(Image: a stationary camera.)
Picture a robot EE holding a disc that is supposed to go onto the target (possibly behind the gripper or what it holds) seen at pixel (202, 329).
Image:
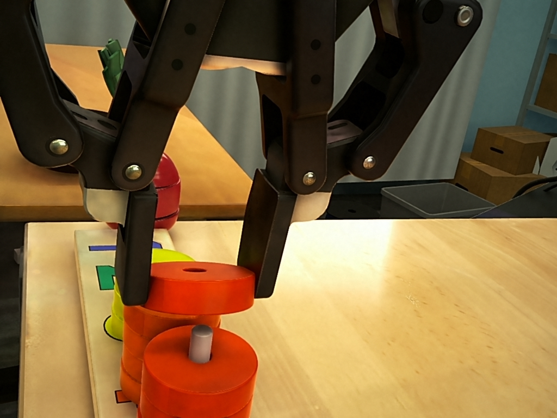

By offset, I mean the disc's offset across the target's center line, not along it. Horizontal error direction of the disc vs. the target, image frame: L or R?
L

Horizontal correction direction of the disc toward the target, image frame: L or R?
R

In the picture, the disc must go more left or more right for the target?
More right

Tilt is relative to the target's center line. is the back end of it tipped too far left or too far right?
left

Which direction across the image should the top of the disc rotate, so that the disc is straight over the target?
Right

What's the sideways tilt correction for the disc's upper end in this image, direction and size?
Right, 4°

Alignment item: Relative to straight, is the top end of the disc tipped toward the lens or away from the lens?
The top end is tipped 19° away from the lens.

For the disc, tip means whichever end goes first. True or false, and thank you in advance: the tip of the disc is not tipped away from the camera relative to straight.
True

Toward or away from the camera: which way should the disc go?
Toward the camera
